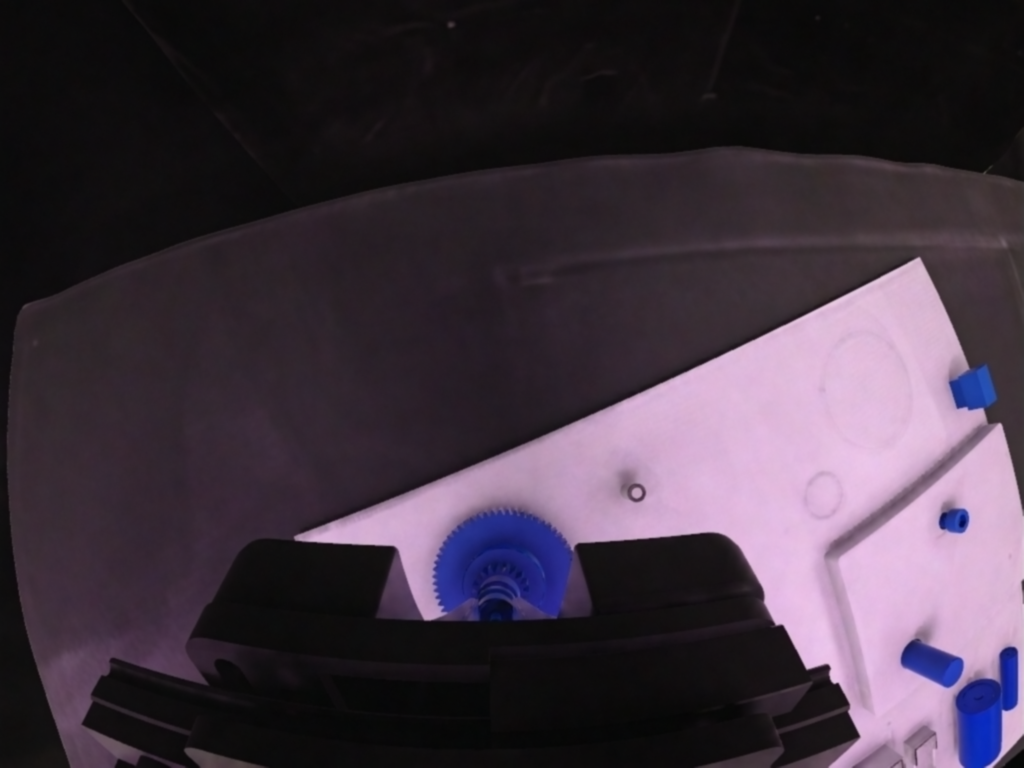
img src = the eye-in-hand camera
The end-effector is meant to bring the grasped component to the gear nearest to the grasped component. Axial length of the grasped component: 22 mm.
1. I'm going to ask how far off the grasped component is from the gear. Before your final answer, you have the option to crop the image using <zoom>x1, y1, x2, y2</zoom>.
<zoom>430, 570, 530, 670</zoom>
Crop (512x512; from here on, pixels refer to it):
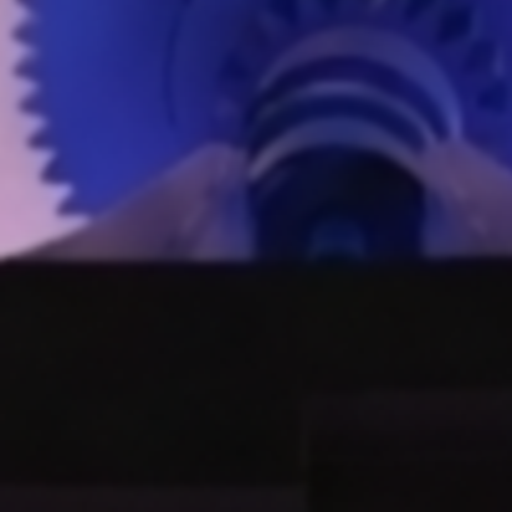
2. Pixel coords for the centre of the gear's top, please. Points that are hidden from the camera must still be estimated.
[344, 161]
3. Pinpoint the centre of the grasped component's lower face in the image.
[338, 178]
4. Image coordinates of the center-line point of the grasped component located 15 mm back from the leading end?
[337, 243]
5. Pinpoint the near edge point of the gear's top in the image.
[376, 61]
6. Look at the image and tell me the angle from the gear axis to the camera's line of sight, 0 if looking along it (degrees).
16°
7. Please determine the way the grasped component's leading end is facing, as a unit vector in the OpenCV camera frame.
[-0.02, 0.16, 0.99]
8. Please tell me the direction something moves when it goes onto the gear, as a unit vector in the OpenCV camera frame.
[0.05, 0.17, 0.98]
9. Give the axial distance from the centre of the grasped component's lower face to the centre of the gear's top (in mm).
1.4 mm
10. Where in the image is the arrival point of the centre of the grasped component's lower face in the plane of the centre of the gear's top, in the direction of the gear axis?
[340, 172]
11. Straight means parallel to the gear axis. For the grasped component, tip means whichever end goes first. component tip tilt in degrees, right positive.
-5
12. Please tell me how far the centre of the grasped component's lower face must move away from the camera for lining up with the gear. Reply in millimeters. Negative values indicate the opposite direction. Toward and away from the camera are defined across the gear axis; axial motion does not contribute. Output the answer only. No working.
-0.9
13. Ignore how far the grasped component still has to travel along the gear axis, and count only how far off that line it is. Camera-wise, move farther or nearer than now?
Nearer
